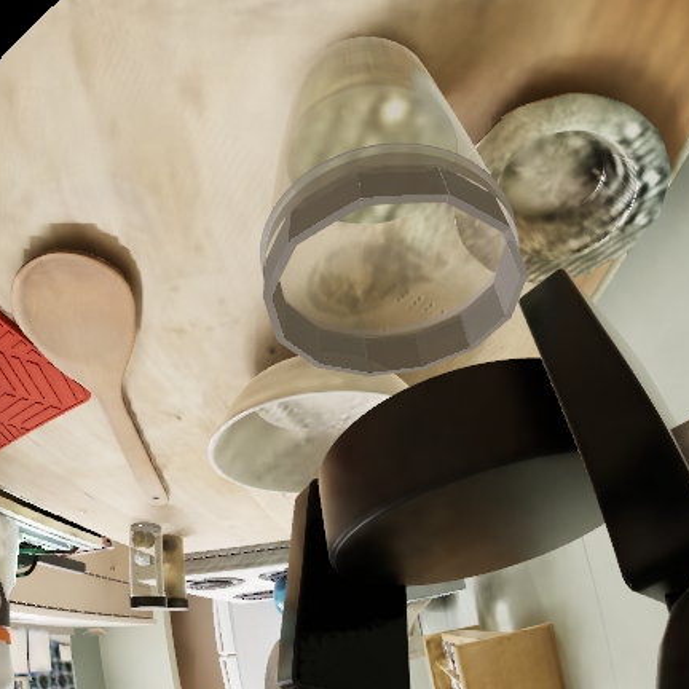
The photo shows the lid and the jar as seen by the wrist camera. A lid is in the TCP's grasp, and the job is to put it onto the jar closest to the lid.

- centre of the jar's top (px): x=398, y=304
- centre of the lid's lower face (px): x=476, y=465
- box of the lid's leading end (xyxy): [319, 356, 619, 527]
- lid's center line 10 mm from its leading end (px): x=494, y=521
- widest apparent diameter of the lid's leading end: 313 px
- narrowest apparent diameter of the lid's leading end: 149 px
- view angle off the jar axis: 48 degrees
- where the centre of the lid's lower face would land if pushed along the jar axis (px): x=442, y=337
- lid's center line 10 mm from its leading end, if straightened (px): x=491, y=524
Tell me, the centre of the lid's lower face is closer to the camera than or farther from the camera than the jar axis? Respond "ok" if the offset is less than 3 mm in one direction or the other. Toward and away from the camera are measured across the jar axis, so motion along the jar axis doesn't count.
farther
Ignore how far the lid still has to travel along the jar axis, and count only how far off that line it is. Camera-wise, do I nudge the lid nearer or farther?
nearer
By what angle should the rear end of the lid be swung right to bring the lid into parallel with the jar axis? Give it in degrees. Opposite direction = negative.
-3
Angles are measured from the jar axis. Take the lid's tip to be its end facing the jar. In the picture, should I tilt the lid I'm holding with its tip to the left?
No
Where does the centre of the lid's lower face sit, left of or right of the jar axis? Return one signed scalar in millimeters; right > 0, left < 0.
+6.2
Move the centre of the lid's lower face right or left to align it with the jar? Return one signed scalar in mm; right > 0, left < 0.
-6.2
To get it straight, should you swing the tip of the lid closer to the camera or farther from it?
closer
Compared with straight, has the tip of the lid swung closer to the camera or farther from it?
farther
